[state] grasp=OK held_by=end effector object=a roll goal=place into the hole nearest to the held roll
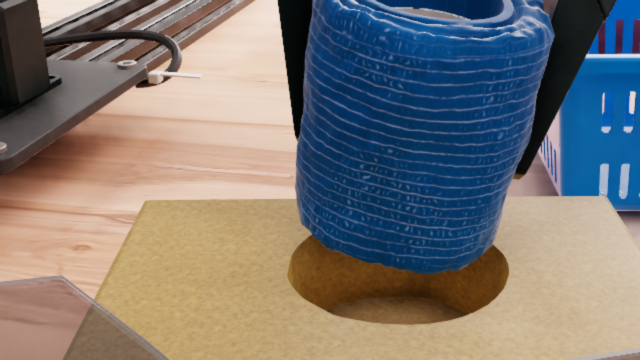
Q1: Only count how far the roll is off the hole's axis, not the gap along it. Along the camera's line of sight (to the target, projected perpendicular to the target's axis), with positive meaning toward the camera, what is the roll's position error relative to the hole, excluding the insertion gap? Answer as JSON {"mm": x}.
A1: {"mm": -6}
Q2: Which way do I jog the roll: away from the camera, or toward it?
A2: toward
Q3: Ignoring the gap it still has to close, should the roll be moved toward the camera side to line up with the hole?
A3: Yes
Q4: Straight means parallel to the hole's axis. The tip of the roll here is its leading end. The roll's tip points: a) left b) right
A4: a
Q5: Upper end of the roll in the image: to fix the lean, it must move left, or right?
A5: left
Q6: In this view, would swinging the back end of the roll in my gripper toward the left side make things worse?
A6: No
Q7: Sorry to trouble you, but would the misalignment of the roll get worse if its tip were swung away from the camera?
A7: Yes
